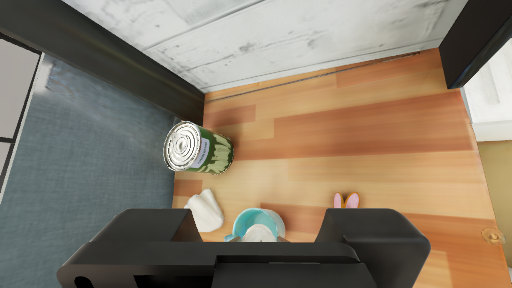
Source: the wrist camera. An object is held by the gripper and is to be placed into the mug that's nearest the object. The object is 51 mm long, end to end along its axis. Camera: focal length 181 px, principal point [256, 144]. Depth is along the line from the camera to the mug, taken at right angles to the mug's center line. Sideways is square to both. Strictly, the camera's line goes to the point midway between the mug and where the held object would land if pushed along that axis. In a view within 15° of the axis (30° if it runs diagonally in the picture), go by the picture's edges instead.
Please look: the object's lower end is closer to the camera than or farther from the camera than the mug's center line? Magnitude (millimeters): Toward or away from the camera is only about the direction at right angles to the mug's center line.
Closer, 12 mm
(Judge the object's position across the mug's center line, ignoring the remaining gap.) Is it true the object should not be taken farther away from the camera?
No
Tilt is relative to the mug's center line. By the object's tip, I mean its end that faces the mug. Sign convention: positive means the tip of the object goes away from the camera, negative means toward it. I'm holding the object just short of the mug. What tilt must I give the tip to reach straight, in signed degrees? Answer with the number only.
-26
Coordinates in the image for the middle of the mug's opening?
[254, 235]
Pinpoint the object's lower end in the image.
[258, 239]
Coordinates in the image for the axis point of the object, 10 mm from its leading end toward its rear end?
[258, 241]
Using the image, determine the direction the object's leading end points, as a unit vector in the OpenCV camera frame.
[0.02, 0.34, 0.94]
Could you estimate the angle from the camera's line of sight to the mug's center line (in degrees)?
30°
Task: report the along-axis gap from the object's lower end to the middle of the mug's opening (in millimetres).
15 mm
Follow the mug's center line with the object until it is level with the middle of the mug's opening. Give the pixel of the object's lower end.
[264, 236]
